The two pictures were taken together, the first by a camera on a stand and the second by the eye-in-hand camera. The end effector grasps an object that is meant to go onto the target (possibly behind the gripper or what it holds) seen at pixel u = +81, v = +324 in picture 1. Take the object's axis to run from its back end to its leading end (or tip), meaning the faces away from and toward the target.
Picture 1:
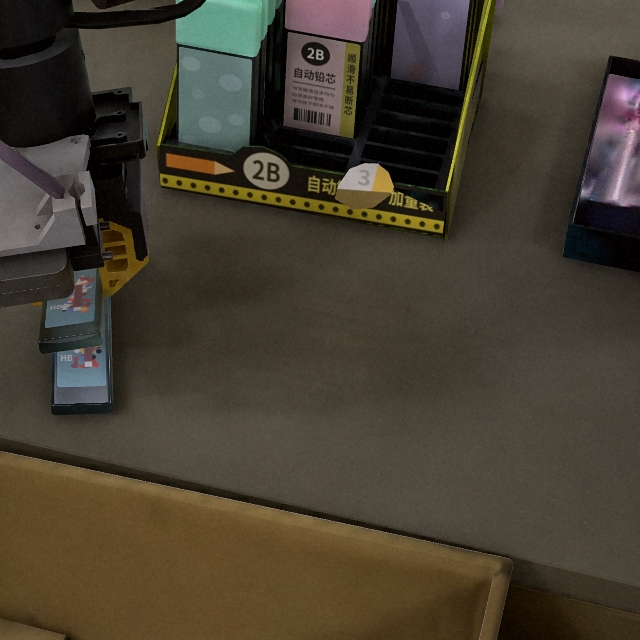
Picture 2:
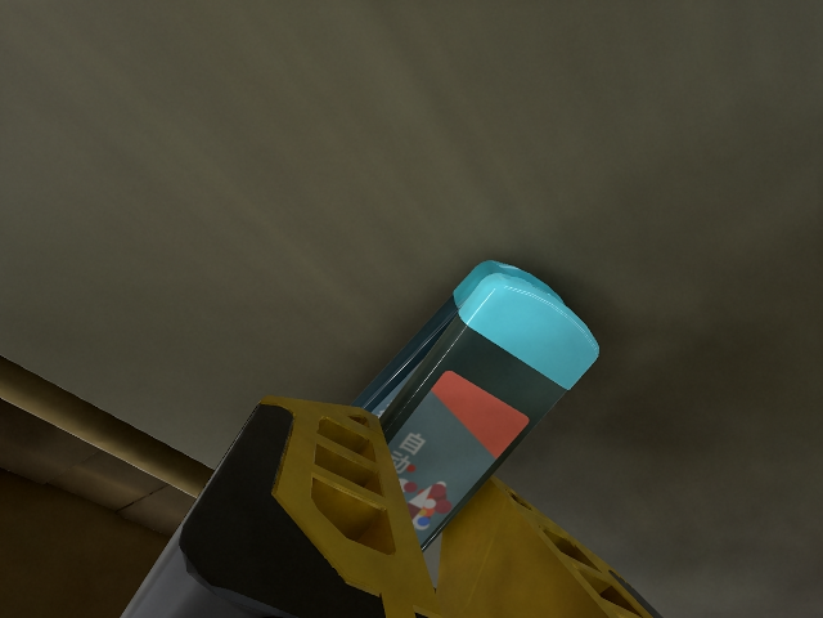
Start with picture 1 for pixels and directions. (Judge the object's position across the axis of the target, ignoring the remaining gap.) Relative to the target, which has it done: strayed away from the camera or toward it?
away
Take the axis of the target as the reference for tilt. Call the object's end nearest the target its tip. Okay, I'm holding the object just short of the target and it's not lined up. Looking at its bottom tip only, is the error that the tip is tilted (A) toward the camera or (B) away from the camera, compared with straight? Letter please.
A
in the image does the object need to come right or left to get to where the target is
right
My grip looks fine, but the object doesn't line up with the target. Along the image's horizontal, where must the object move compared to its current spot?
To the right of it.
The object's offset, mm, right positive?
-2 mm
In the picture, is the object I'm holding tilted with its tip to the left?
No
